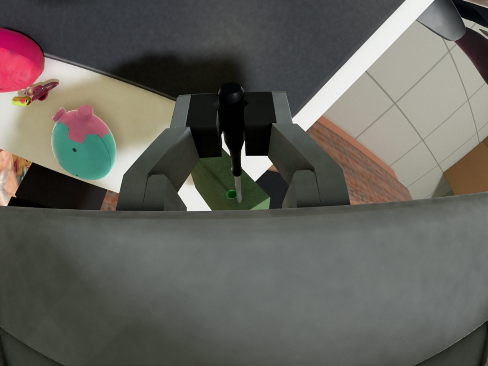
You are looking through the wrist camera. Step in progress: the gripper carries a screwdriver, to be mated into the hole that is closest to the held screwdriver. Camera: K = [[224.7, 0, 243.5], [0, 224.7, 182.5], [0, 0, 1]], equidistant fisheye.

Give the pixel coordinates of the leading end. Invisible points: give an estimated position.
(239, 202)
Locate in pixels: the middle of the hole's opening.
(232, 194)
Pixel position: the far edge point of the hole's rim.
(231, 190)
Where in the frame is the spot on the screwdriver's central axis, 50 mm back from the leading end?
(235, 155)
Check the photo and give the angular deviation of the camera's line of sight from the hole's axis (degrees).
35°
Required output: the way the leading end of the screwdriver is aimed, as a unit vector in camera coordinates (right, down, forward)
[0.02, 0.50, 0.86]
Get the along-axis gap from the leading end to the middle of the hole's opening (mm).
0.1 mm
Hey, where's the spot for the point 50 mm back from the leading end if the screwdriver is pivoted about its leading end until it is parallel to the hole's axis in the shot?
(235, 145)
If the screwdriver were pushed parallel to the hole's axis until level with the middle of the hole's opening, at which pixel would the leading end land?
(239, 202)
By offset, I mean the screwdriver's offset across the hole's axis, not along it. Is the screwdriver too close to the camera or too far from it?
Too close
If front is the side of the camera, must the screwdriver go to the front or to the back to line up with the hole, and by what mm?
To the back, 7.2 mm.
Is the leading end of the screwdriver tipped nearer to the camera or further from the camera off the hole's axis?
further
